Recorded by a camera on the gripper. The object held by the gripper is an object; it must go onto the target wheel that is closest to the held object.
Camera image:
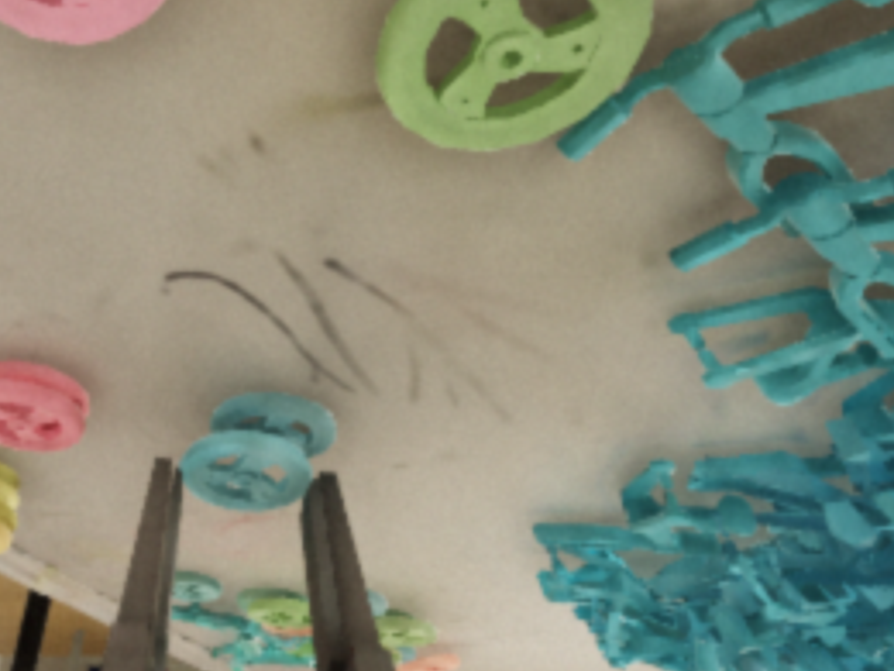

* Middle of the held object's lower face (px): [245, 463]
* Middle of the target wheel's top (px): [271, 438]
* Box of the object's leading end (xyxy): [181, 426, 309, 495]
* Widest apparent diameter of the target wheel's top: 125 px
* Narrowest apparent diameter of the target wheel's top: 56 px
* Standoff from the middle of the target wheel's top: 6.3 mm
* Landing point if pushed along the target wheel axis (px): [246, 437]
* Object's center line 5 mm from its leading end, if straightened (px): [244, 484]

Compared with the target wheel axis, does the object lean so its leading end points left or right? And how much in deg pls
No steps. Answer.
Left, 1°

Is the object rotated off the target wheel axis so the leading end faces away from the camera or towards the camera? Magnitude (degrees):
Away, 7°

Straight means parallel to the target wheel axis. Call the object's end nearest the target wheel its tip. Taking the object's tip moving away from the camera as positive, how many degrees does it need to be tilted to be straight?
-7°

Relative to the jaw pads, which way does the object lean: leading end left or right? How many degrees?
Hard to tell from this view: probably between 30° left and 8° right. I'd look again from closer, or from another side.
